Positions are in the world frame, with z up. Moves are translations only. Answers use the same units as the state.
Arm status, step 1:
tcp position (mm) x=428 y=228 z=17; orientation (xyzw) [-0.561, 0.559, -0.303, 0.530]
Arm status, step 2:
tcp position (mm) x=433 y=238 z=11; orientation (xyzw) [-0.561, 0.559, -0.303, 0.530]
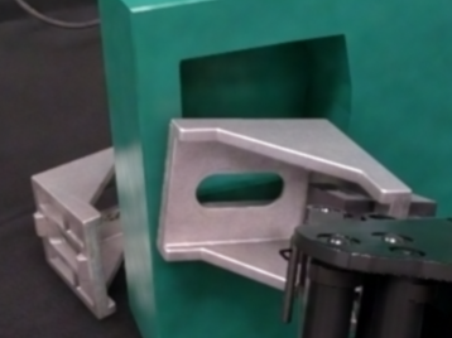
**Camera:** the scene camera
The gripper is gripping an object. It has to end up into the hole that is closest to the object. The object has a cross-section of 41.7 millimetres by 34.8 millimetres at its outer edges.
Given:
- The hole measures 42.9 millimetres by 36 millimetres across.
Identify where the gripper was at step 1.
x=428 y=228 z=17
